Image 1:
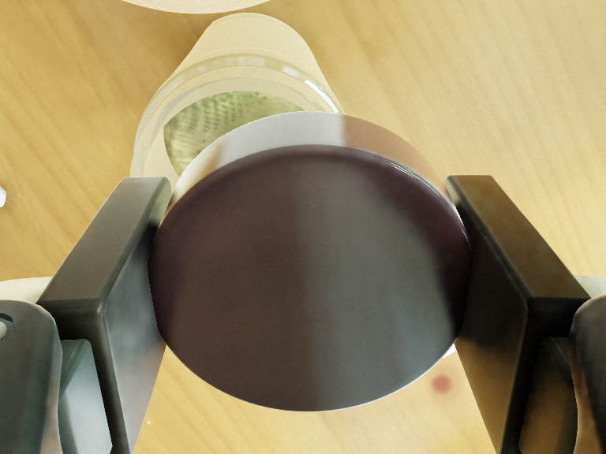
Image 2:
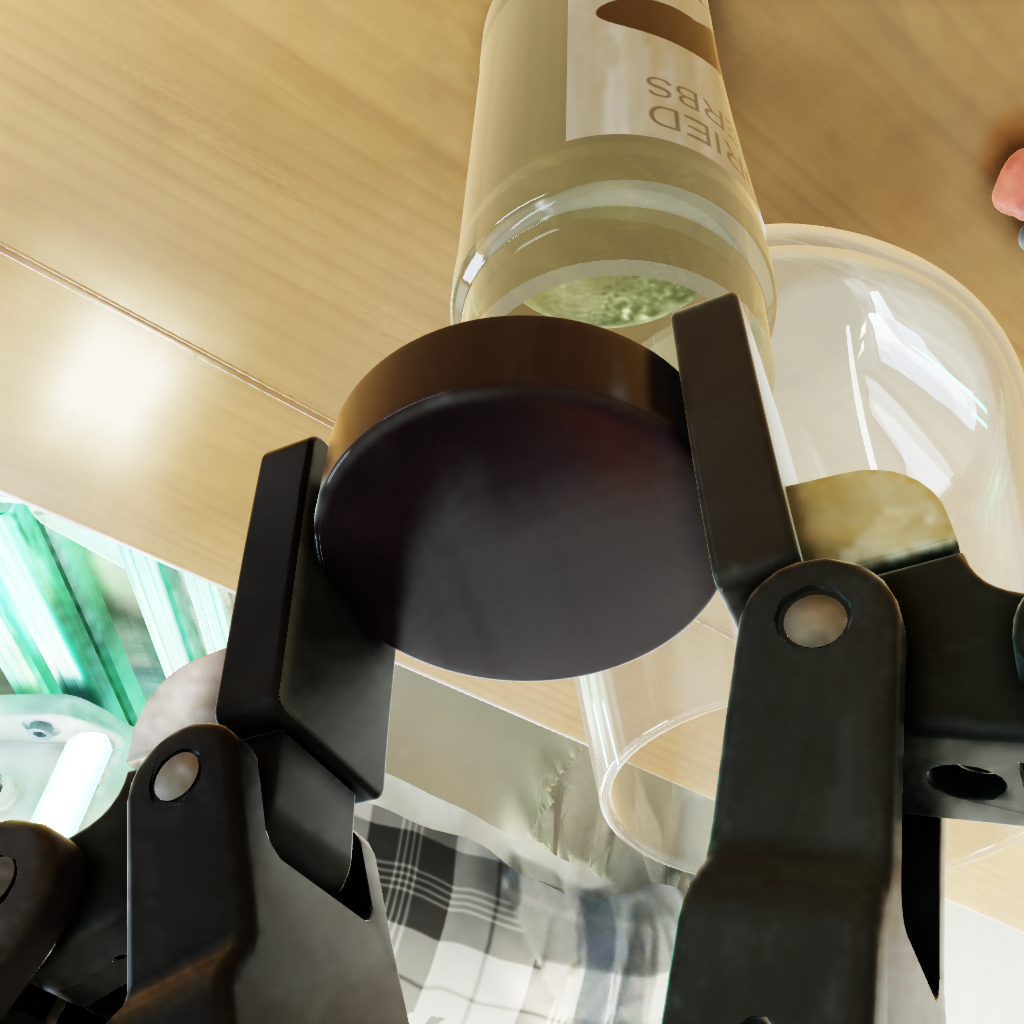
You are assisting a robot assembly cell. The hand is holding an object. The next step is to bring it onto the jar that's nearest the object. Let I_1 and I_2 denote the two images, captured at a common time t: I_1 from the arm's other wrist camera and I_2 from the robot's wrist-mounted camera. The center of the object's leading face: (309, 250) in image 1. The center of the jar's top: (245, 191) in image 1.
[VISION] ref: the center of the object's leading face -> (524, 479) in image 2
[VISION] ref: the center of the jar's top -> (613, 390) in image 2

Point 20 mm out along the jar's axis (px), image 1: (243, 245)
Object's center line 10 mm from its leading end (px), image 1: (311, 290)
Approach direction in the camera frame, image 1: [-0.07, -0.43, 0.90]
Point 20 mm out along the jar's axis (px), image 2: (617, 516)
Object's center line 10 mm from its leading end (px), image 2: (523, 542)
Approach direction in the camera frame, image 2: [0.04, -0.76, 0.64]
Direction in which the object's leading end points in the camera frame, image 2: [0.02, -0.69, 0.73]
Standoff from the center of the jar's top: 14.8 mm
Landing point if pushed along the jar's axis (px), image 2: (528, 389)
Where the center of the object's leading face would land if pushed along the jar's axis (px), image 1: (302, 211)
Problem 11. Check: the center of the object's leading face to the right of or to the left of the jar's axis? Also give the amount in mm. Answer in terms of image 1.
9.4 mm right
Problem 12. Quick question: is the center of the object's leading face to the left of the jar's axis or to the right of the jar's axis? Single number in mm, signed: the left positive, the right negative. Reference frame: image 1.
-9.4
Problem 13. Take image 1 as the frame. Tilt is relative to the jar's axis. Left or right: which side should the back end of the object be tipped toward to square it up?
Right
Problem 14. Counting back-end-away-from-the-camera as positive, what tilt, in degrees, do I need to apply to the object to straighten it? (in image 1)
-5 degrees
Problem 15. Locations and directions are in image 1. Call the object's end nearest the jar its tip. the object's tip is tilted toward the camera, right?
yes
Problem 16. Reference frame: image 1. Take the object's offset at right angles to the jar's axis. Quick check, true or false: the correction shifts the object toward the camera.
True
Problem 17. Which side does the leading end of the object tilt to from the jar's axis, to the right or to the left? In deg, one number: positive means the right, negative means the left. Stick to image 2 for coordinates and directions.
-1
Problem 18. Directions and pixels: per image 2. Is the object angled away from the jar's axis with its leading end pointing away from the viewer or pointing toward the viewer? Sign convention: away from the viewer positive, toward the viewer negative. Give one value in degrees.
+6
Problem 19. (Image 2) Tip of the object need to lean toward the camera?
Yes
